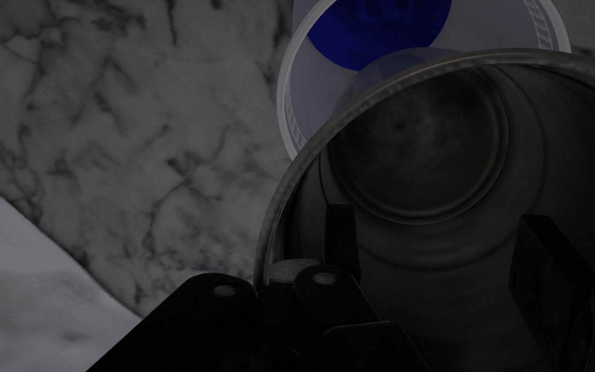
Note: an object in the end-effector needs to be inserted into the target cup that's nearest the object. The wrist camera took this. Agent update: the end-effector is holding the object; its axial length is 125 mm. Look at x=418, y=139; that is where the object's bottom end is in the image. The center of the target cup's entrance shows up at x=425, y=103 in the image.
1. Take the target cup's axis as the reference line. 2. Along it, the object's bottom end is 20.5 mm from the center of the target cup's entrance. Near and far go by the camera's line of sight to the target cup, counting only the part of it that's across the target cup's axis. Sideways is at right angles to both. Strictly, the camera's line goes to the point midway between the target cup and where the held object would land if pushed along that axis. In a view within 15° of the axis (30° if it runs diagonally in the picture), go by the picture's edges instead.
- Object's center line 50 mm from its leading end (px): x=440, y=183
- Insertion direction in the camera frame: [-0.06, -0.55, 0.83]
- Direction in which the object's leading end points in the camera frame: [0.04, -0.33, 0.94]
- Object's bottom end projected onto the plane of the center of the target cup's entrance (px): x=407, y=113
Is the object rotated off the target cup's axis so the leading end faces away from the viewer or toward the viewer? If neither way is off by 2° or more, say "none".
Away
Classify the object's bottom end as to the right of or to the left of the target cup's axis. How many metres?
Left, 0.0080 m
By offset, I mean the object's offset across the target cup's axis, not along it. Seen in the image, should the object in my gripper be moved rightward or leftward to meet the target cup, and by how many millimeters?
Rightward, 8.0 mm
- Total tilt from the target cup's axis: 15°
